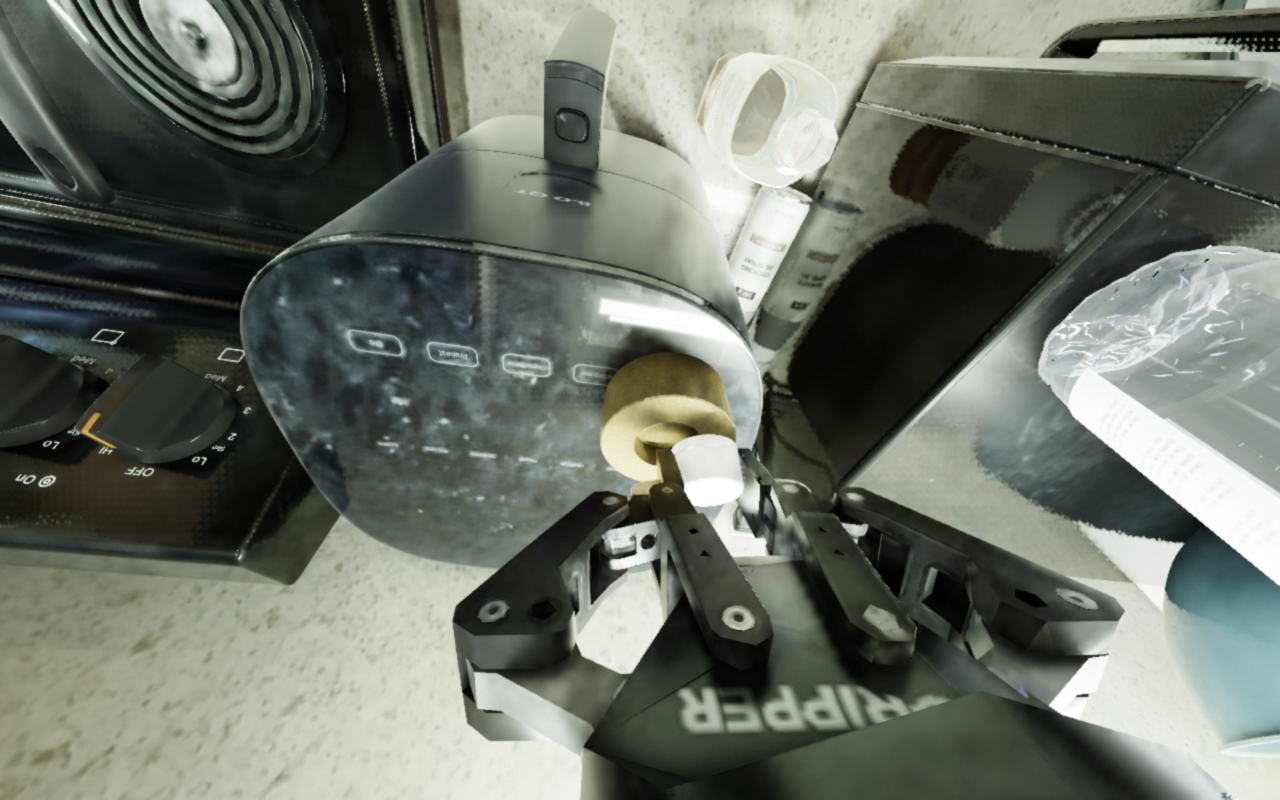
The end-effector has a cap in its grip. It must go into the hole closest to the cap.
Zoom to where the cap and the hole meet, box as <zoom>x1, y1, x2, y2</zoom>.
<zoom>560, 320, 820, 580</zoom>
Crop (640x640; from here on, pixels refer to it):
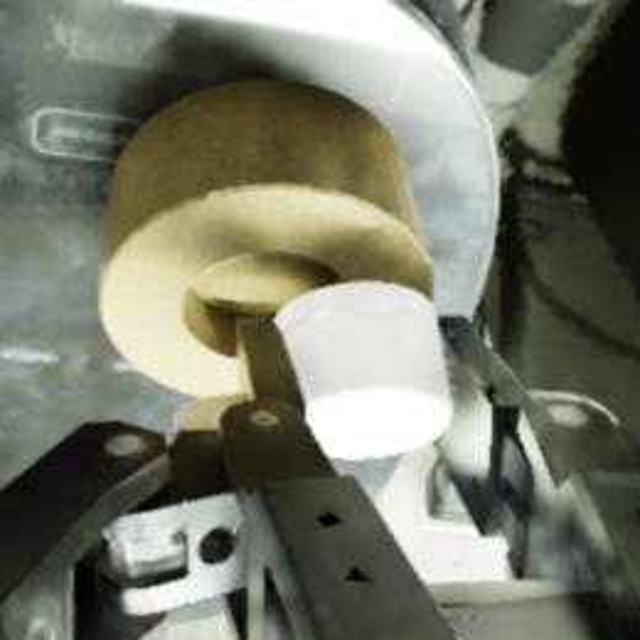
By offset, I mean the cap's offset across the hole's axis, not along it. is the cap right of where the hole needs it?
yes
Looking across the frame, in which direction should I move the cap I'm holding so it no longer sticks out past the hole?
To the left.
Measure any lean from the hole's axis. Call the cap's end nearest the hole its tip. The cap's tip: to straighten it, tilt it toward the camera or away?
Away, by 10.1°.
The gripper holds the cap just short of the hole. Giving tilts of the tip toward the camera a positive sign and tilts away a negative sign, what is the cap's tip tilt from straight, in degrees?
+10.1°
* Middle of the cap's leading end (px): [352, 324]
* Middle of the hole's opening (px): [266, 309]
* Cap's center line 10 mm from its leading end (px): [359, 375]
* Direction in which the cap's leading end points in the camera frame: [-0.02, -0.80, 0.60]
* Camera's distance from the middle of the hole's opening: 17.0 cm
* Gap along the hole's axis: 4.3 mm
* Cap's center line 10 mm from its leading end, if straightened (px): [360, 369]
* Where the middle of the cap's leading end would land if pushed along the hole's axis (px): [349, 305]
